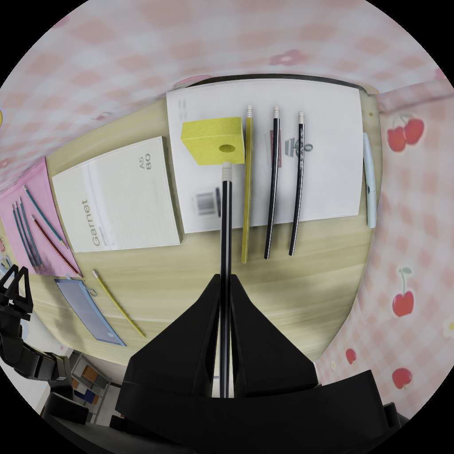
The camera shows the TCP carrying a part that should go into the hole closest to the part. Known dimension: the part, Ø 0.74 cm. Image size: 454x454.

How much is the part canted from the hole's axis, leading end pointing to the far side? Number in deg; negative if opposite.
+4
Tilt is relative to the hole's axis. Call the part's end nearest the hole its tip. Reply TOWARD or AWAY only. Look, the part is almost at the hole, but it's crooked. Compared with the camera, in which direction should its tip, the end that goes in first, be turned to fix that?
TOWARD
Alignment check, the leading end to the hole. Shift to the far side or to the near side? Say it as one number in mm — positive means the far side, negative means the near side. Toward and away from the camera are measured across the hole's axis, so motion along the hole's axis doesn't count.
-0.2
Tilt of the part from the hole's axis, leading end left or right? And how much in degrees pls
0 degrees
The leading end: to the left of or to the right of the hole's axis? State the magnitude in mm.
0.3 mm right
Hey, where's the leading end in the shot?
[227, 163]
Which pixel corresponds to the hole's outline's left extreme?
[218, 148]
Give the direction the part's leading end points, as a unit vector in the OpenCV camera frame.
[0.01, -0.99, 0.17]
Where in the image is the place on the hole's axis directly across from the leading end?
[226, 163]
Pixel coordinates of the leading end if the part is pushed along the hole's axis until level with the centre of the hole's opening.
[227, 148]
